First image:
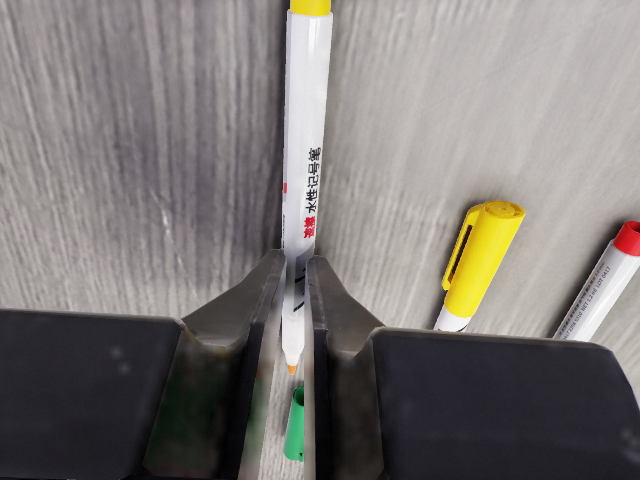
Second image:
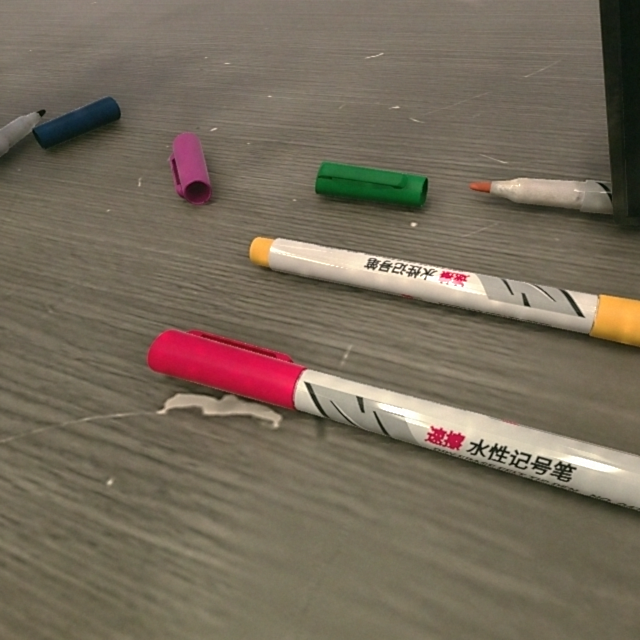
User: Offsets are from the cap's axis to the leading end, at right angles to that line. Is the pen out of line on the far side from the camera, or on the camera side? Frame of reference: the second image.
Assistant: On the far side from the camera, 6.0 mm.
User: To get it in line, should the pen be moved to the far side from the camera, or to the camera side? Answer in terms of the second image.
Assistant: To the camera side, 6.0 mm.
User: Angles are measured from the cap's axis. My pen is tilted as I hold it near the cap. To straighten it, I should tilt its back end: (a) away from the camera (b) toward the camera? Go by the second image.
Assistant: b
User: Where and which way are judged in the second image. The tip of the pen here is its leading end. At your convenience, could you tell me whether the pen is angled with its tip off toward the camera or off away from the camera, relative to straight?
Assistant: Toward
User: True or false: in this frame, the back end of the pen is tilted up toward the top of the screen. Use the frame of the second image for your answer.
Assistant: True
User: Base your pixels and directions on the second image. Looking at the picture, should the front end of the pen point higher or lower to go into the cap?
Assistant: higher
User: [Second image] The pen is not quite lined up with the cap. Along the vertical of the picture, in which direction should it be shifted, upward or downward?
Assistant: Downward
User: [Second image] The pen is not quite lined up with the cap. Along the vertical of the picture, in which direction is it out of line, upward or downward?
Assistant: Upward
